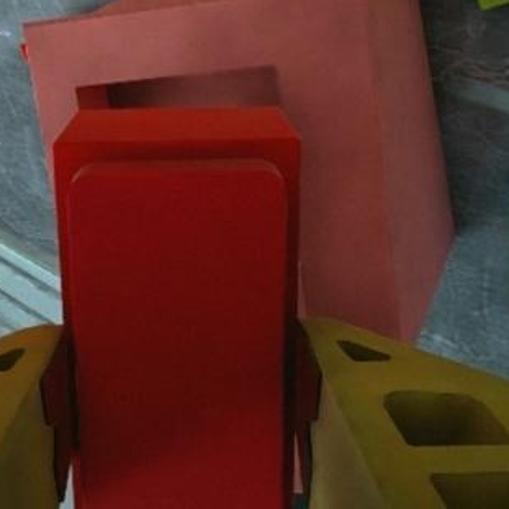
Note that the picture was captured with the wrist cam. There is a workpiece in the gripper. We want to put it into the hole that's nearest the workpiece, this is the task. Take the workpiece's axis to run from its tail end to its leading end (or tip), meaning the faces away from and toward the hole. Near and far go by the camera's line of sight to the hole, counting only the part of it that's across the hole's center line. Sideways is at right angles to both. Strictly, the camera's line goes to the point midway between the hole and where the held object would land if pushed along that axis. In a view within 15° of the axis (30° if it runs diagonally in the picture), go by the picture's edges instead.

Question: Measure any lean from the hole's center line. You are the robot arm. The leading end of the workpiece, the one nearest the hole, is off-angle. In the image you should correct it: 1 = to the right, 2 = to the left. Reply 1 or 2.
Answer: 1
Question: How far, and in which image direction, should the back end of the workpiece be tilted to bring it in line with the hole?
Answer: 13° to the left
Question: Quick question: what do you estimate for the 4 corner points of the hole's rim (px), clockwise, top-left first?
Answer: [74, 86], [275, 64], [320, 429], [133, 426]
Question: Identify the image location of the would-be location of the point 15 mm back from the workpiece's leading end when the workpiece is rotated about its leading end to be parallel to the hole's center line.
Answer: [156, 347]
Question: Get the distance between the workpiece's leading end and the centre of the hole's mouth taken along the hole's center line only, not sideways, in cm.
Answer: 1.27
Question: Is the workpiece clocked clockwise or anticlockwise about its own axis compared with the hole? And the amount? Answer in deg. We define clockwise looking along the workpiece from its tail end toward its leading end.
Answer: 8° clockwise
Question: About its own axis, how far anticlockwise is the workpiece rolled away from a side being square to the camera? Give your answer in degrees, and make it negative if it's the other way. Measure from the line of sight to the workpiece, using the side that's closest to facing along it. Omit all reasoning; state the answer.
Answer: +1
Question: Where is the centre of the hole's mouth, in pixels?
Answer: [198, 259]
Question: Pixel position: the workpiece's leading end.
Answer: [182, 295]
